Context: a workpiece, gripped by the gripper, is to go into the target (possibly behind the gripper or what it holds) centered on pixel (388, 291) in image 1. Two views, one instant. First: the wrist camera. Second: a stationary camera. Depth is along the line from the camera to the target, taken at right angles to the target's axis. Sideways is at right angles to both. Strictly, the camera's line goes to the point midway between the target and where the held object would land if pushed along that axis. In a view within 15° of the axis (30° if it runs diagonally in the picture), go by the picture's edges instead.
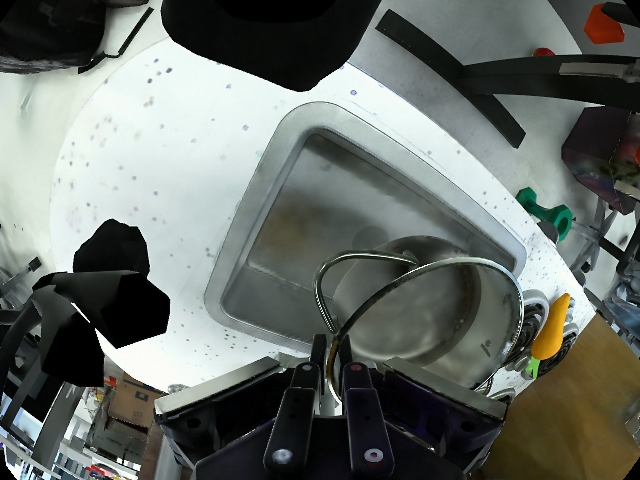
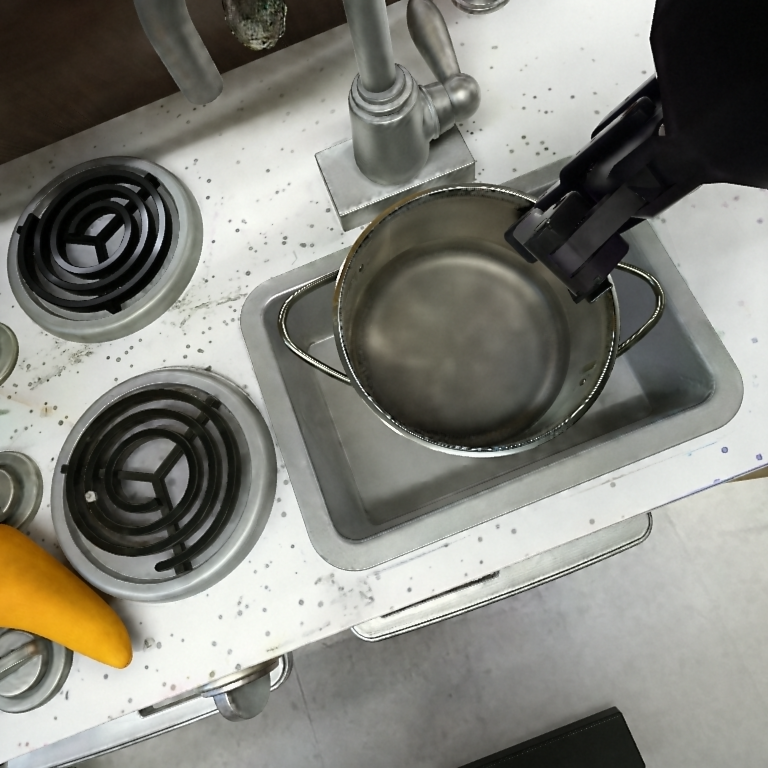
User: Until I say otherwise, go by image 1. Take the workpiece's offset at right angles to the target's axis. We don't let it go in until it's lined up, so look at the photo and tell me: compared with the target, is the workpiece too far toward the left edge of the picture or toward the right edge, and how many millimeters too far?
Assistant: Toward the right edge, 7 mm
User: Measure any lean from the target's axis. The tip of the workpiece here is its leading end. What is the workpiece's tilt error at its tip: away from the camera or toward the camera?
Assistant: The tip is off by 8° away from the camera.
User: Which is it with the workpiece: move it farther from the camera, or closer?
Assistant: Move it closer to the camera, 9 mm.
